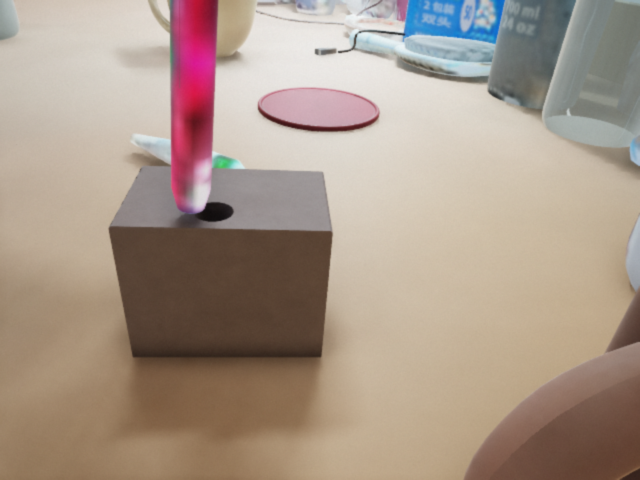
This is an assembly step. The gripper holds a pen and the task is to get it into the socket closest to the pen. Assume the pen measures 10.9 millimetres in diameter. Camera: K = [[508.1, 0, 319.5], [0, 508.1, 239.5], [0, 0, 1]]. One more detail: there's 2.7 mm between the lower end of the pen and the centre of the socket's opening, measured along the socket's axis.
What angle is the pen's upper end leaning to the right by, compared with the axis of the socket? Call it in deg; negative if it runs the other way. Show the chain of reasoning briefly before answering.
Bottom at [191, 206]
50 mm back along its center line: [193, 26]
If it were straight, that would be at [175, 23]
The difference has a component of 18.1 px to the right
At about 4.32 px/mm, that's 18.1 / 4.32 = 4.2 mm
Its upper end leans asin(4.2 / 50) = 5° that way, so its bottom points to the left
So: +5
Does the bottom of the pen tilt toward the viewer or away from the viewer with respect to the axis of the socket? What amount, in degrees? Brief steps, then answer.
If it were straight, the pen would be seen about 61° from end-on
It's seen about 59° from end-on
Its upper end leans 61 - 59 = 2° toward the viewer, so its bottom points away from the viewer
So: 2° away
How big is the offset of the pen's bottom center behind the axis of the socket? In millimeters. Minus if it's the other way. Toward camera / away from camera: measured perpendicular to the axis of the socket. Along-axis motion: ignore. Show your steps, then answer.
Bottom at [191, 206], socket at [213, 211]
Gap along the axis ≈ 2.7 mm
Pushed straight in, it lands at [191, 214]
Its miss has a component of 1.6 px toward the viewer
Scale that way ≈ 1.68 px/mm
Offset = 1.6 / 1.68 = 1.0 mm
So: -1.0
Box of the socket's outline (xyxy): [193, 202, 233, 221]
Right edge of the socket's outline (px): [233, 210]
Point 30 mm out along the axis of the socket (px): [208, 114]
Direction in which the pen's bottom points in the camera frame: [-0.15, 0.82, 0.55]
